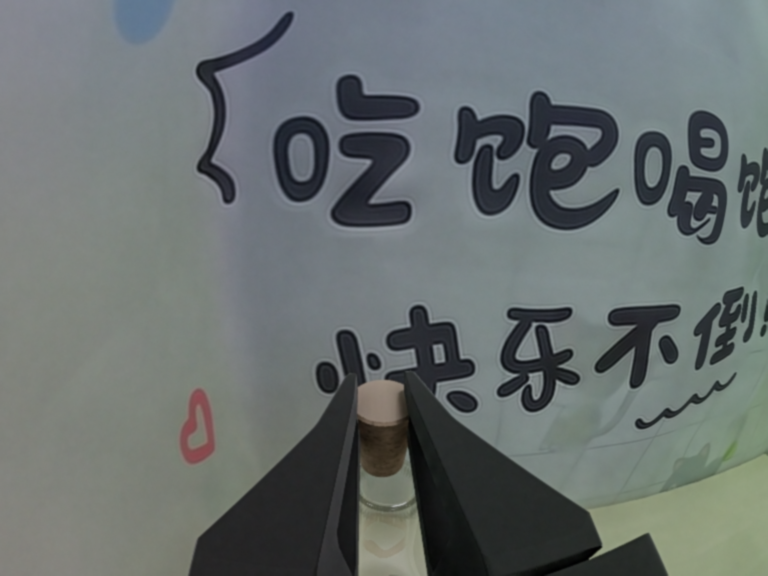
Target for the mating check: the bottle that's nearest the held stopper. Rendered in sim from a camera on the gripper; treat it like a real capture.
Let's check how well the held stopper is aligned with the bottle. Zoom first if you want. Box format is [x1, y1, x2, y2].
[290, 350, 460, 520]
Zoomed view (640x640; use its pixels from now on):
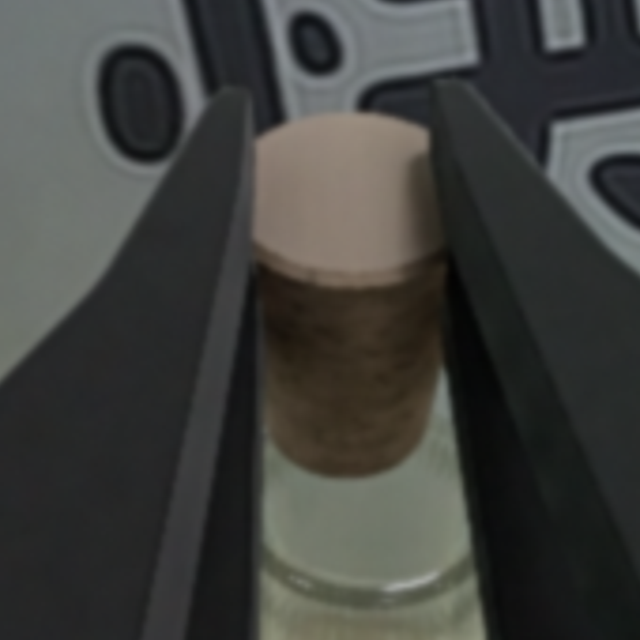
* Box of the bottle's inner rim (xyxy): [259, 409, 479, 578]
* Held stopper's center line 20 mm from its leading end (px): [349, 292]
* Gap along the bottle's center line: 2.0 mm
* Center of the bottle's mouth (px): [369, 490]
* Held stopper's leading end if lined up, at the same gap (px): [370, 478]
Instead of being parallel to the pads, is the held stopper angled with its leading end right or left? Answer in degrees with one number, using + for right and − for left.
-2
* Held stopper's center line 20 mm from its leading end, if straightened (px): [349, 287]
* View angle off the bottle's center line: 36°
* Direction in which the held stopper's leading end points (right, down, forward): [-0.02, 0.92, 0.38]
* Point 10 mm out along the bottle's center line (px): [372, 429]
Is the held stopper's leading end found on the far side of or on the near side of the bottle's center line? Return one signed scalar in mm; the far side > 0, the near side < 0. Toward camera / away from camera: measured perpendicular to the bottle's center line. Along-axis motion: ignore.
7.7
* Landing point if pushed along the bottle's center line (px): [345, 432]
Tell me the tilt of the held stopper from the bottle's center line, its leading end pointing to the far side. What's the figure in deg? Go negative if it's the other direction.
2
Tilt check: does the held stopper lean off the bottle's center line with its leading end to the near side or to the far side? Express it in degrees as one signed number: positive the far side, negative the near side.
2
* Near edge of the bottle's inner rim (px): [367, 578]
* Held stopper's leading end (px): [346, 420]
